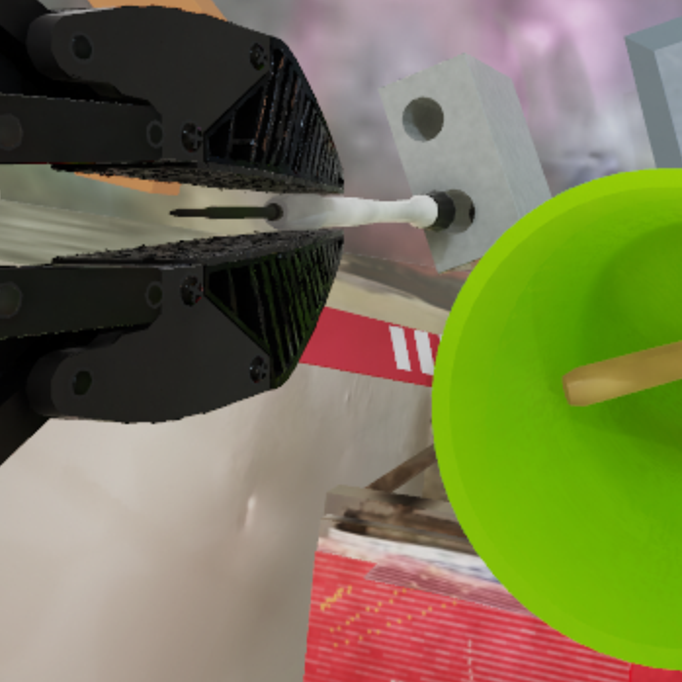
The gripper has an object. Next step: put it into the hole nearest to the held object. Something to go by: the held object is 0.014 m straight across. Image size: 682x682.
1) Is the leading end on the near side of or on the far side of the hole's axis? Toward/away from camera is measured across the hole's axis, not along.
Far side

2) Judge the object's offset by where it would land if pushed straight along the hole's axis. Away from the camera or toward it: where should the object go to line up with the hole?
Toward it

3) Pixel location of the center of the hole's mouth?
(453, 211)

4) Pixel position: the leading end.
(437, 211)

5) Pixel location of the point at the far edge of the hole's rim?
(431, 211)

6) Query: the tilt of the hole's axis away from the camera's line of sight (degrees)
22 degrees

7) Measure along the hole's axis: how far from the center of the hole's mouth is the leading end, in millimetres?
3.3 mm

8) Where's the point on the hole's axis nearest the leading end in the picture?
(449, 211)

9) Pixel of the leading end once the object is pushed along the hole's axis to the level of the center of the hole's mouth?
(441, 211)
